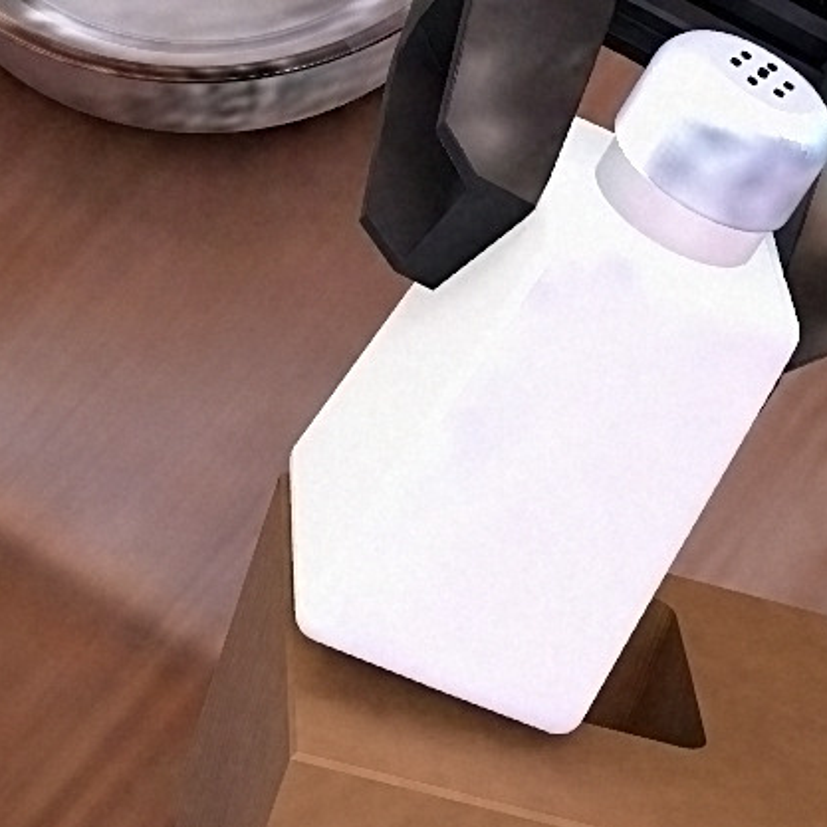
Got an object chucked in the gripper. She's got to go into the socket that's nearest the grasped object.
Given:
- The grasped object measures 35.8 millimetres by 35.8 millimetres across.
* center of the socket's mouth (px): (540, 636)
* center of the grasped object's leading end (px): (423, 601)
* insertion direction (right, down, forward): [-0.29, 0.86, 0.43]
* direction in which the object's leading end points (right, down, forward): [-0.45, 0.73, 0.52]
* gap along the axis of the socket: 6.2 mm
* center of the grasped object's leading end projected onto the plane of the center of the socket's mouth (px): (406, 647)
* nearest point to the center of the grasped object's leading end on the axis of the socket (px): (557, 591)
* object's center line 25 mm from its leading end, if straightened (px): (491, 409)
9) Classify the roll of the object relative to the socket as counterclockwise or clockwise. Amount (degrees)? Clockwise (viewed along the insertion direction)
3.6 degrees counterclockwise
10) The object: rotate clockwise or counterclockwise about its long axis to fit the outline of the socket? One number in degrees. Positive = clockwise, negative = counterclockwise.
+3.6
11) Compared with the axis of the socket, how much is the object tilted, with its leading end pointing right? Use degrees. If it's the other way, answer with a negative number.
-11.5
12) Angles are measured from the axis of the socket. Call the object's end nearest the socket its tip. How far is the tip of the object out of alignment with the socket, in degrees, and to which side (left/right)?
11.5 degrees, left
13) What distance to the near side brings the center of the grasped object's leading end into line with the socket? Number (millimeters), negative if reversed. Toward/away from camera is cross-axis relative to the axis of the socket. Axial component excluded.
-15.2
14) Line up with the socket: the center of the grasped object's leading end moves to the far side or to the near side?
far side
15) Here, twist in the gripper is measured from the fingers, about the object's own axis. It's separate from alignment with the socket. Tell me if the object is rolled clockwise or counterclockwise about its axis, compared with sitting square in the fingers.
counterclockwise
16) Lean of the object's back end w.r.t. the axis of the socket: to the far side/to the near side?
near side
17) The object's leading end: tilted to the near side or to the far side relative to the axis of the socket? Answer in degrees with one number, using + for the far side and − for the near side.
+5.9
